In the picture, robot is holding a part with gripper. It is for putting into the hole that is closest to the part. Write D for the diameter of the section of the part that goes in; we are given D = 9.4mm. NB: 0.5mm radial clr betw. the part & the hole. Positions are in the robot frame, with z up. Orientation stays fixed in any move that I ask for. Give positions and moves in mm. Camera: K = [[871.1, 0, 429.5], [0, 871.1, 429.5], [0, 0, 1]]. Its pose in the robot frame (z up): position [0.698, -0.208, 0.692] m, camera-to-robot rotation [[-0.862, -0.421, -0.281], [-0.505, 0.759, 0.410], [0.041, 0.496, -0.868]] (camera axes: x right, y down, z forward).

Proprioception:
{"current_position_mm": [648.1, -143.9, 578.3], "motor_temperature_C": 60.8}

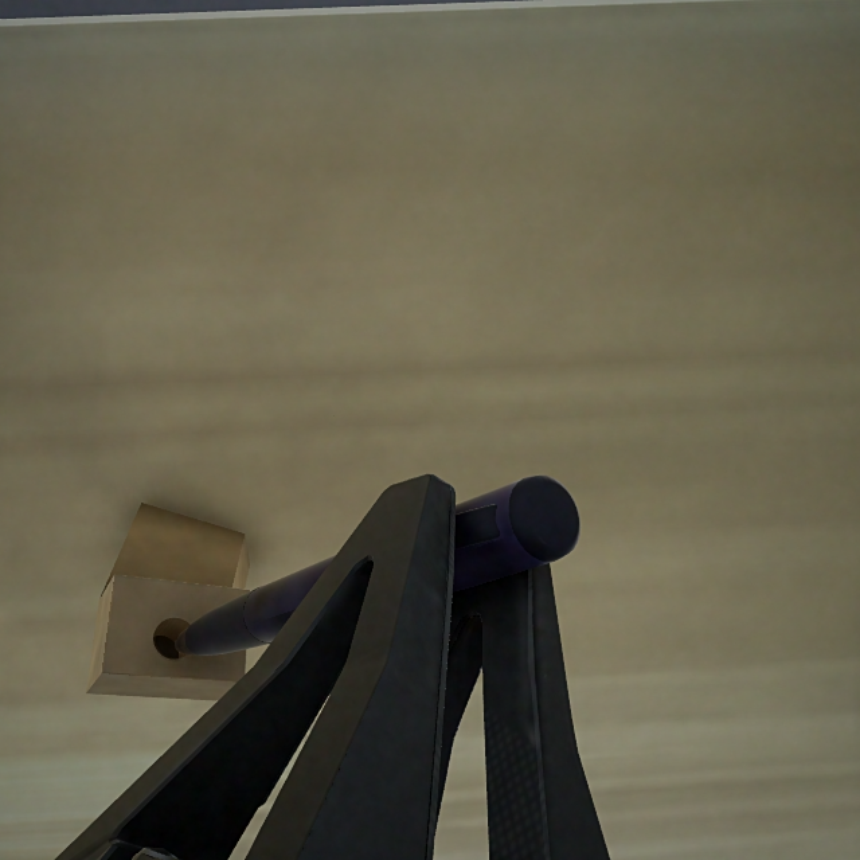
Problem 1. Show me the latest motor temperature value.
60.8 C
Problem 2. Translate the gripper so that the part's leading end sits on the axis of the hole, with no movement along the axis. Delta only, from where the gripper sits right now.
[2.2, -0.5, -0.9]
